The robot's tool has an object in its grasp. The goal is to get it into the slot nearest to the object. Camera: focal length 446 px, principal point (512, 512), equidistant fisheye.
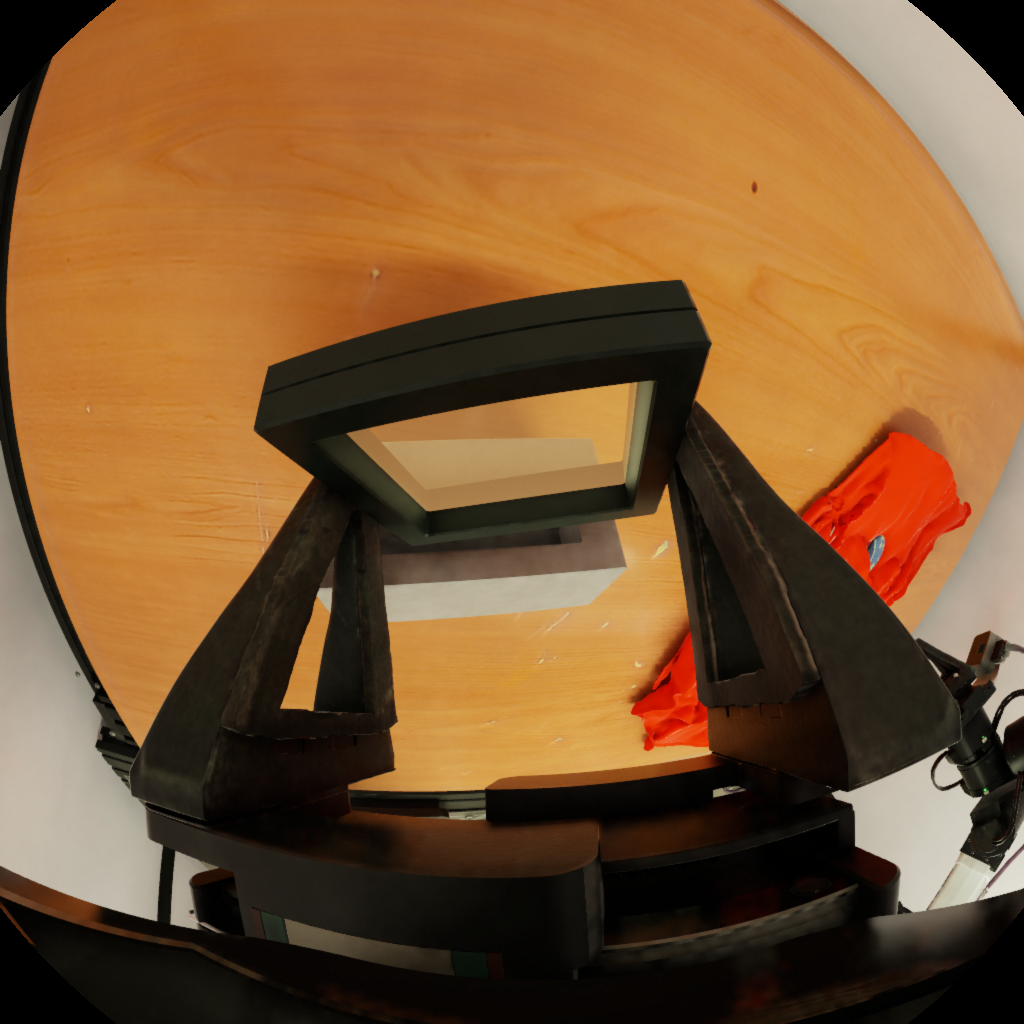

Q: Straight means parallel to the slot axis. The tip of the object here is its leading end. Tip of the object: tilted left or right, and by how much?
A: Right by 17°
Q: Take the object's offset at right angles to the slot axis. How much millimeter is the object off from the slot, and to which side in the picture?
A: 15 mm to the right
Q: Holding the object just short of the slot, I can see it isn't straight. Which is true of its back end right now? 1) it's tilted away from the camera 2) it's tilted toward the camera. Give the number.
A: 2
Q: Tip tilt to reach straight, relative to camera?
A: 14° toward the camera.
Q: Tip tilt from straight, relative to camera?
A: 14° away from the camera.
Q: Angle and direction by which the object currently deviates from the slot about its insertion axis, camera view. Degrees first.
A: 4° clockwise
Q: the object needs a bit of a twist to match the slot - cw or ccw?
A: ccw
